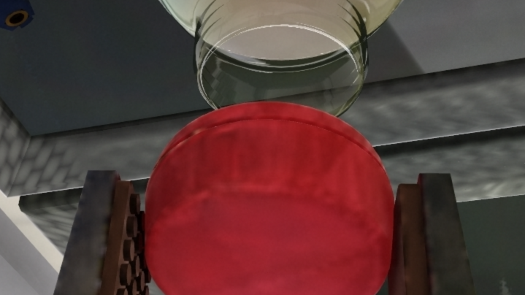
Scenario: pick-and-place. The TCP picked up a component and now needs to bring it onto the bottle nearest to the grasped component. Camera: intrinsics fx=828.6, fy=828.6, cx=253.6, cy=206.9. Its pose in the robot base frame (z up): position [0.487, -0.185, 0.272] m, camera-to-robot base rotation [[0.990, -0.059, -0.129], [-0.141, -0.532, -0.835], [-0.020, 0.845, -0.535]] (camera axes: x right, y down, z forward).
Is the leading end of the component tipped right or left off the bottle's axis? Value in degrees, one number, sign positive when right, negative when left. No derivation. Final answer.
1.2
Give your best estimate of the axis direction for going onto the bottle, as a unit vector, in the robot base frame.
[0.00, 0.00, -1.00]
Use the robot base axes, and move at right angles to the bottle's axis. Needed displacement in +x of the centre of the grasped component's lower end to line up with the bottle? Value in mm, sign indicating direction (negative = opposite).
1.6
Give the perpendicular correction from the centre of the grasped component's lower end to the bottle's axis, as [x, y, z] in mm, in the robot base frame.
[1.6, 0.0, 0.0]
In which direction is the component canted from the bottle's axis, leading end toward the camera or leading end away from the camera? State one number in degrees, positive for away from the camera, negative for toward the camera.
9.1
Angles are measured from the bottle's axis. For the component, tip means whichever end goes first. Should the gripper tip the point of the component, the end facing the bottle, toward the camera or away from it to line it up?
Toward the camera
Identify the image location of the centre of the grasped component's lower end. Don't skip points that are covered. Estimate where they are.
(270, 182)
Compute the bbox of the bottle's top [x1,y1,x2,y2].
[197, 22, 363, 131]
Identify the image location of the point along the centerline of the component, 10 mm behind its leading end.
(268, 229)
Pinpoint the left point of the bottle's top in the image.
(196, 81)
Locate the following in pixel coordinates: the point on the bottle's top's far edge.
(279, 133)
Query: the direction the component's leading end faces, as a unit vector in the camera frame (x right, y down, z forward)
[0.04, -0.75, 0.66]
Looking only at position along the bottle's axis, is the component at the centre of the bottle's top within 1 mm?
No
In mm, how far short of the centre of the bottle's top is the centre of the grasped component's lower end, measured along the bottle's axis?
21.5 mm
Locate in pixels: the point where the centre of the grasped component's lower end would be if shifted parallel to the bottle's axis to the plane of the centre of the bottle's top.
(271, 82)
